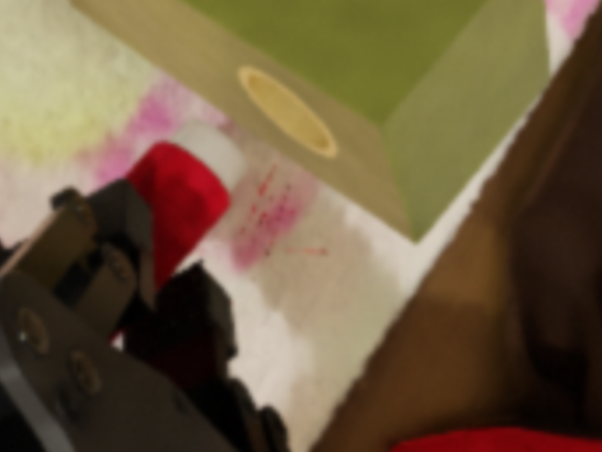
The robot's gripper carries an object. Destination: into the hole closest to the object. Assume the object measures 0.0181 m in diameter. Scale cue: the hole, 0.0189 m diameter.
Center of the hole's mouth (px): (287, 112)
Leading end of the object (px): (217, 145)
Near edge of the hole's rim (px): (297, 102)
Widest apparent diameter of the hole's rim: 107 px
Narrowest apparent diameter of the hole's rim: 28 px
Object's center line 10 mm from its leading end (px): (183, 184)
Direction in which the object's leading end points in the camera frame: [0.61, -0.64, 0.47]
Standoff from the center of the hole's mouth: 10.5 mm
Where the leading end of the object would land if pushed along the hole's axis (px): (255, 105)
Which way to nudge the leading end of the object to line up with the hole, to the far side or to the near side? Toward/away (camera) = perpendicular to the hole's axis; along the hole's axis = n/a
Near side
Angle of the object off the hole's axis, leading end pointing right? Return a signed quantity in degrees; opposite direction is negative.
-1.8
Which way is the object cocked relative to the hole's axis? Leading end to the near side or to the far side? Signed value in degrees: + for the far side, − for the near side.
8.6
